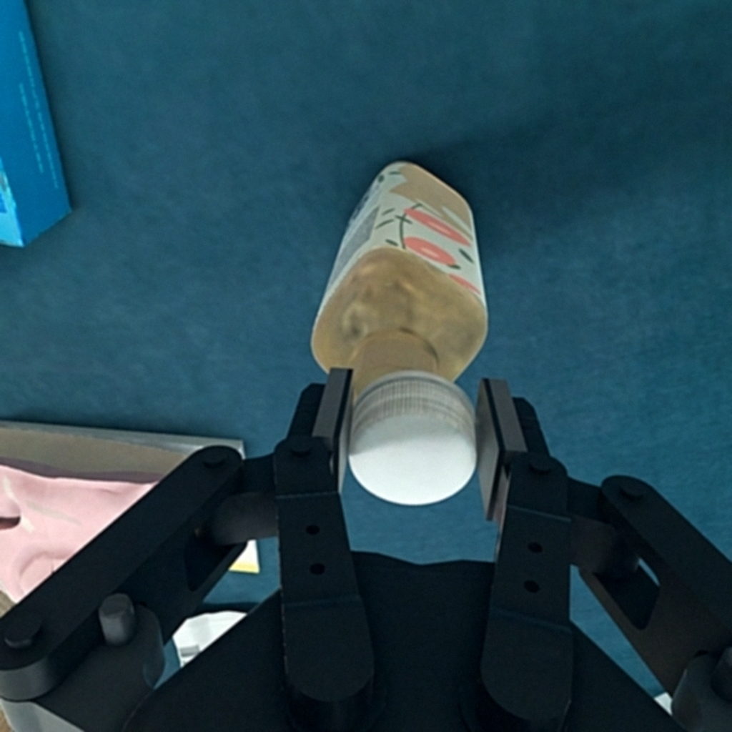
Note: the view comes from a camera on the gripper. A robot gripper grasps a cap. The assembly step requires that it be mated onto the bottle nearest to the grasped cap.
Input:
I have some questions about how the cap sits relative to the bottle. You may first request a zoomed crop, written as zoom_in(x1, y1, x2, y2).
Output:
zoom_in(310, 270, 550, 510)
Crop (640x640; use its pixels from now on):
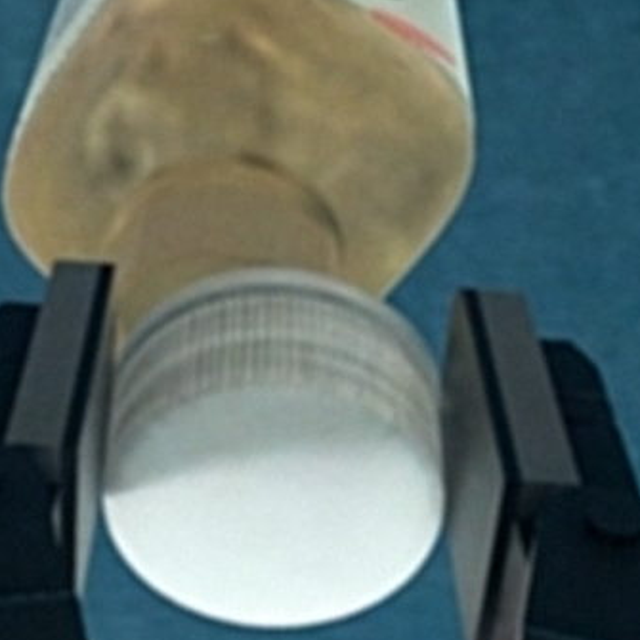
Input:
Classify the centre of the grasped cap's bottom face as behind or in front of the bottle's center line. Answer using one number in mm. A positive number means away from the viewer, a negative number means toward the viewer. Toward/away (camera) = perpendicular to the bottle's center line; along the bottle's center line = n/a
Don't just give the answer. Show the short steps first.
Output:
Leading end at [273, 400], bottle at [215, 358]
Gap along the axis ≈ 12.5 mm
Pushed straight on, it lands at [276, 337]
Its miss has a component of 26.1 px toward the viewer
Scale that way ≈ 6.6 px/mm
Offset = 26.1 / 6.6 = 4.0 mm
Answer: -4.0
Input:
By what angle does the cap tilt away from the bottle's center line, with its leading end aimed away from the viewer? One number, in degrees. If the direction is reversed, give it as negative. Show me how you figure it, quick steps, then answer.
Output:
Leading end at [273, 400]
10 mm back along its center line: [272, 458]
If it were straight, that would be at [270, 456]
The difference has a component of 2.4 px away from the viewer
At about 7.01 px/mm, that's 2.4 / 7.01 = 0.3 mm
Its back end leans asin(0.3 / 10) = 2° that way, so its leading end points toward the viewer
Answer: -2
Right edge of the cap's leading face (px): [439, 411]
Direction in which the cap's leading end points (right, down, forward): [0.07, -0.57, 0.82]
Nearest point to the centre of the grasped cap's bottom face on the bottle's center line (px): [208, 422]
